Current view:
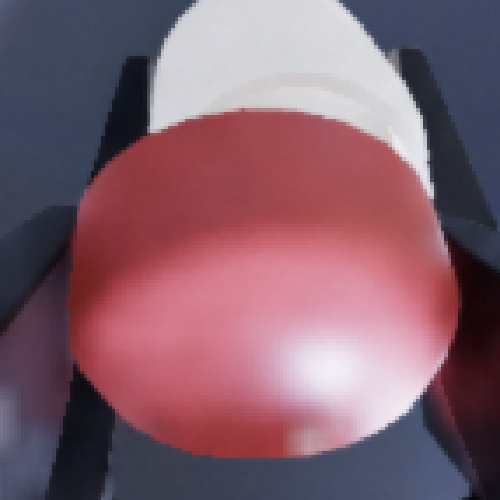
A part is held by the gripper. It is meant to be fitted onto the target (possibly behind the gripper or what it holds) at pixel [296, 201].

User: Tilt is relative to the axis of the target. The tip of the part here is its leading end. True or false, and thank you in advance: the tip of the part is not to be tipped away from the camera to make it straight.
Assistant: False
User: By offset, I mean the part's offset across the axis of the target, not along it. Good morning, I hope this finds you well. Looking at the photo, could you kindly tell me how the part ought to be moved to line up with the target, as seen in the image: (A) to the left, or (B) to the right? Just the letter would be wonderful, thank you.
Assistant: B
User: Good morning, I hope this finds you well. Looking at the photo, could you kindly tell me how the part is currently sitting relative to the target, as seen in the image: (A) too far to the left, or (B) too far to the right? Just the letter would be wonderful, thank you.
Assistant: A
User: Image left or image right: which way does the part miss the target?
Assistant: Image left
